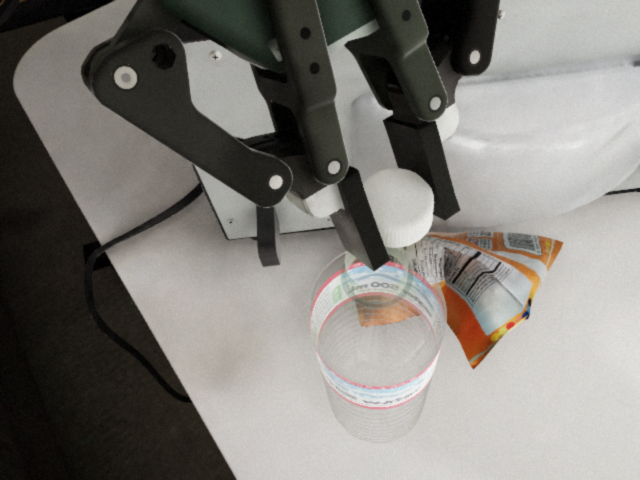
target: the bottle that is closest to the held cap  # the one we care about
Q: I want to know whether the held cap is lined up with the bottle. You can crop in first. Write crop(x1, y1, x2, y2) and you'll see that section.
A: crop(290, 170, 510, 390)
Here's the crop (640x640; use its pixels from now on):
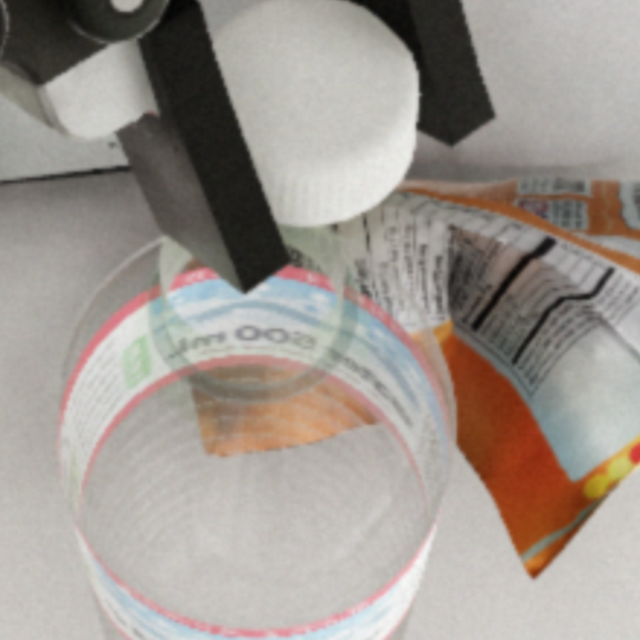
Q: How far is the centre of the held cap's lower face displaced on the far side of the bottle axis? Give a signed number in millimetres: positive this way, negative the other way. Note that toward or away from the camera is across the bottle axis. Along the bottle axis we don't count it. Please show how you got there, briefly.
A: Lower end at x=303, y=131, bottle at x=251, y=302
Gap along the axis ≈ 22.4 mm
Pushed straight on, it lands at x=298, y=220
Its miss has a component of 83.8 px to the far side
Scale that way ≈ 6.44 px/mm
Offset = 83.8 / 6.44 = 13.0 mm
Answer: 13.0
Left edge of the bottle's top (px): x=145, y=298
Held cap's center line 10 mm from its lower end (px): x=305, y=84
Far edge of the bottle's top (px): x=255, y=211
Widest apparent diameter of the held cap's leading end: 221 px
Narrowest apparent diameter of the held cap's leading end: 182 px
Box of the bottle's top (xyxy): [146, 212, 358, 400]
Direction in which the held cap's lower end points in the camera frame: [0.10, 0.51, 0.85]
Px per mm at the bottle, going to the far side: 6.6
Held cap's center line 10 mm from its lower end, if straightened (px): x=306, y=84
